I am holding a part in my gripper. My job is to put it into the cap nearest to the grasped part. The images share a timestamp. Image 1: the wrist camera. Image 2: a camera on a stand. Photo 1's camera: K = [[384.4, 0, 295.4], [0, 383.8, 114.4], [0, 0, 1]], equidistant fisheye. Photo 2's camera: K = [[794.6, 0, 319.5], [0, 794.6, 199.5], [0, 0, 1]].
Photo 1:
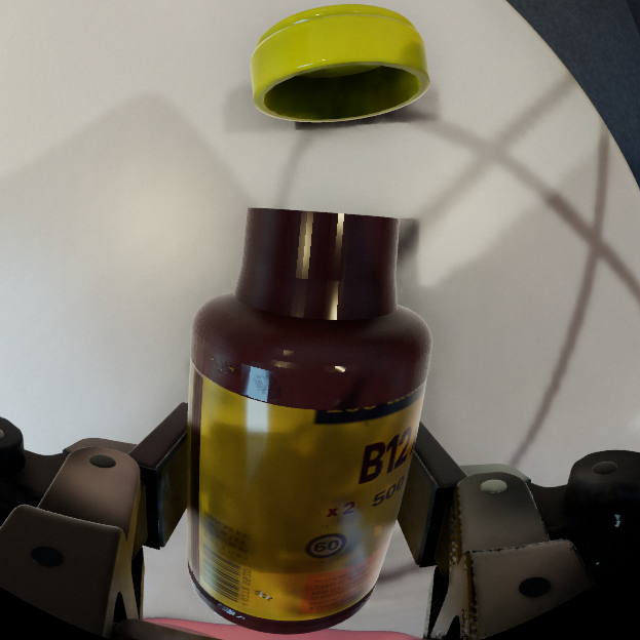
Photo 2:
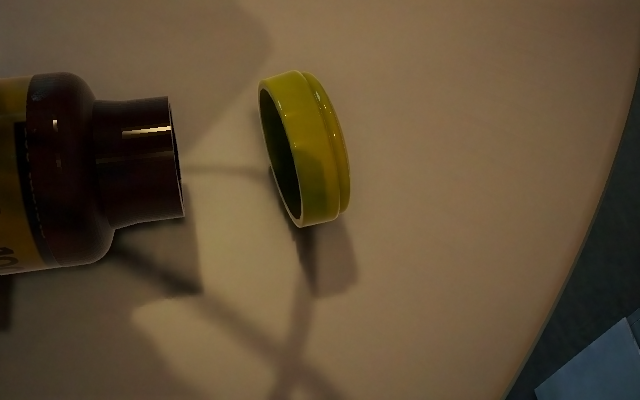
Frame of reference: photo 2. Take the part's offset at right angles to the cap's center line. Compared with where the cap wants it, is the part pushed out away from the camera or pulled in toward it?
Pushed out
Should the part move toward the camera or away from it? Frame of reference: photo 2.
toward
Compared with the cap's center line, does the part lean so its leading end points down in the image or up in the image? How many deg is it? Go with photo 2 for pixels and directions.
8° down
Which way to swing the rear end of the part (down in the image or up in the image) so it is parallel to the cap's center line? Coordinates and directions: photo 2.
Down
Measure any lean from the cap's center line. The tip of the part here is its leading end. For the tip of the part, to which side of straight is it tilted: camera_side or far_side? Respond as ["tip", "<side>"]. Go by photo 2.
["tip", "camera_side"]
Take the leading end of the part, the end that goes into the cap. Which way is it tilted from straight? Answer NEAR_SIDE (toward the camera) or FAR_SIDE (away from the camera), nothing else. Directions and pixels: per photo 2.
NEAR_SIDE
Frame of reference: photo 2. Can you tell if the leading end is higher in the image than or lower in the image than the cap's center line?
Higher
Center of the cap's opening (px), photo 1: (342, 97)
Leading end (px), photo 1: (323, 215)
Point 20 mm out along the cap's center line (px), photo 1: (352, 186)
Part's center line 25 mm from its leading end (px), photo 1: (312, 332)
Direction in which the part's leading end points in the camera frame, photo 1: [0.09, -0.95, 0.29]
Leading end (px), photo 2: (176, 156)
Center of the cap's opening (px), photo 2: (279, 154)
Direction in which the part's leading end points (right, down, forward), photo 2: [0.98, -0.13, 0.13]
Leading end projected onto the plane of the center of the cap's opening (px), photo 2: (271, 131)
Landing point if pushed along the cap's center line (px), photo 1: (312, 97)
